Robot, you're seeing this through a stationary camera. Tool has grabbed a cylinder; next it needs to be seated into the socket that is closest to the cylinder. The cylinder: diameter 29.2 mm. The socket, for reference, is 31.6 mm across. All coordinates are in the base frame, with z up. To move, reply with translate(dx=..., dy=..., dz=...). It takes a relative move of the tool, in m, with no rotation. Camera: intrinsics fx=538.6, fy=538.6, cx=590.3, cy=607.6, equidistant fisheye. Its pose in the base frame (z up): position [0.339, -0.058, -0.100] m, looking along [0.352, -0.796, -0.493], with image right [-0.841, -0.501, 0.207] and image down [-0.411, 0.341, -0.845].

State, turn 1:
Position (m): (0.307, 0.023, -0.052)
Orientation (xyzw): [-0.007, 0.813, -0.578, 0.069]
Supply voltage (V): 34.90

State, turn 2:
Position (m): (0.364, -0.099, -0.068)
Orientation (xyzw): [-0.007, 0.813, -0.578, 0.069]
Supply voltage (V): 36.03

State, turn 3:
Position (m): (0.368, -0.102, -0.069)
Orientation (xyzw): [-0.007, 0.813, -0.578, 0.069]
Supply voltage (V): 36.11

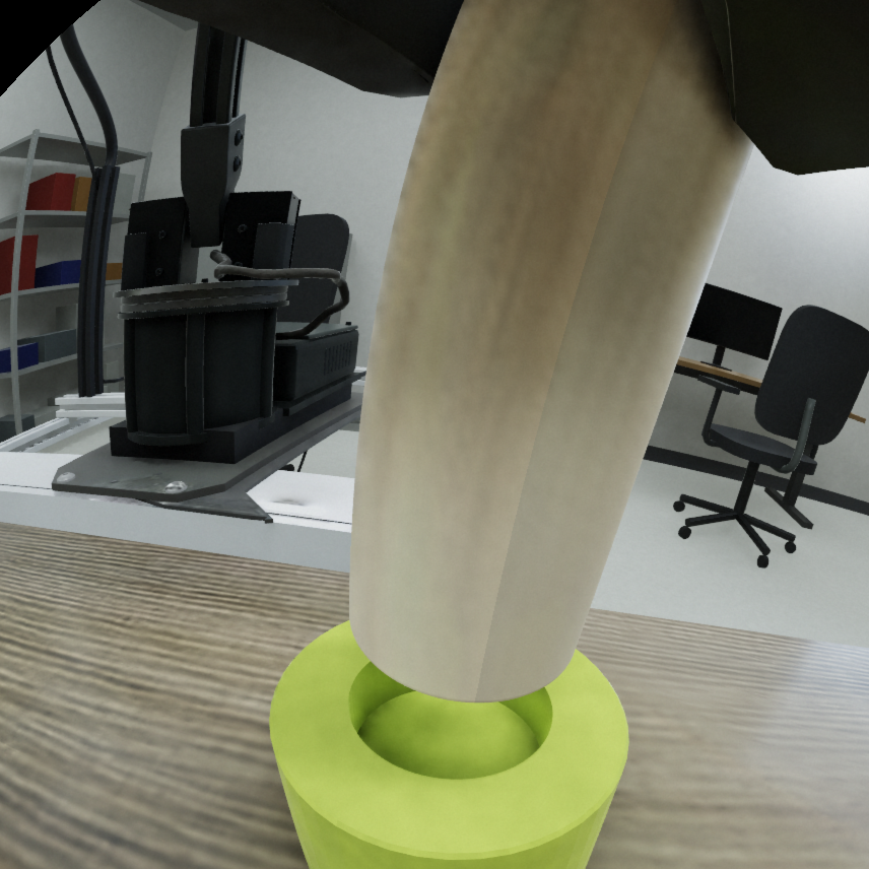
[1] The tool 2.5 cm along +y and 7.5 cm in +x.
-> translate(dx=0.075, dy=0.025, dz=0.000)
